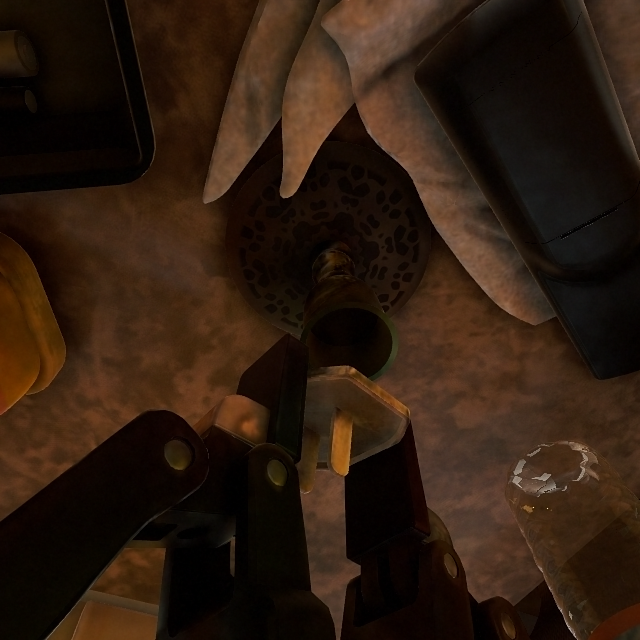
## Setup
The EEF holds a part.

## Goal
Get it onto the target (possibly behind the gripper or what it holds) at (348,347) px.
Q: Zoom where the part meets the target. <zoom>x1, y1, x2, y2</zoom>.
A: <zoom>140, 180, 480, 520</zoom>
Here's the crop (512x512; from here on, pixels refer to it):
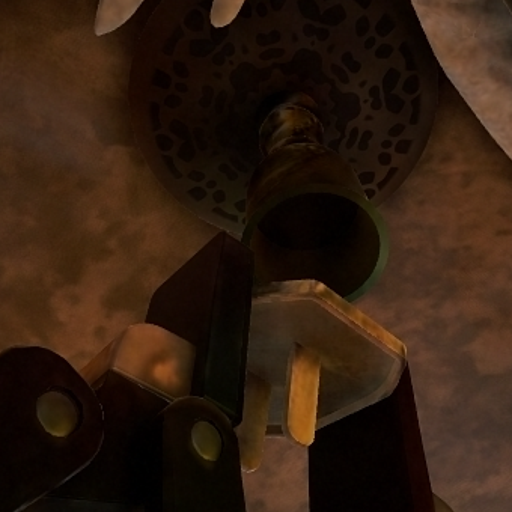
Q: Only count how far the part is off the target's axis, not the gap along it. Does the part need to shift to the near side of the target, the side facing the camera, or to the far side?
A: near
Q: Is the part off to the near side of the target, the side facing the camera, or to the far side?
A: far
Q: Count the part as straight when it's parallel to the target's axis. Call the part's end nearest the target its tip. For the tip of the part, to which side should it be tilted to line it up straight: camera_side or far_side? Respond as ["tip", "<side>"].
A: ["tip", "far_side"]
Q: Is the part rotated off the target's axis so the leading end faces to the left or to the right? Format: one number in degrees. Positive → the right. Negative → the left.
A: 11
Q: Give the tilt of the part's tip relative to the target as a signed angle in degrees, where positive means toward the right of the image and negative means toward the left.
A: +11°
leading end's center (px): (281, 358)
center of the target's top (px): (314, 251)
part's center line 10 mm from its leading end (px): (275, 407)
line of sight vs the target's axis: 32 deg
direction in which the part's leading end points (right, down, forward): [0.11, -0.66, 0.75]
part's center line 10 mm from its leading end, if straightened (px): (285, 398)
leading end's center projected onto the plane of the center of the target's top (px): (275, 297)
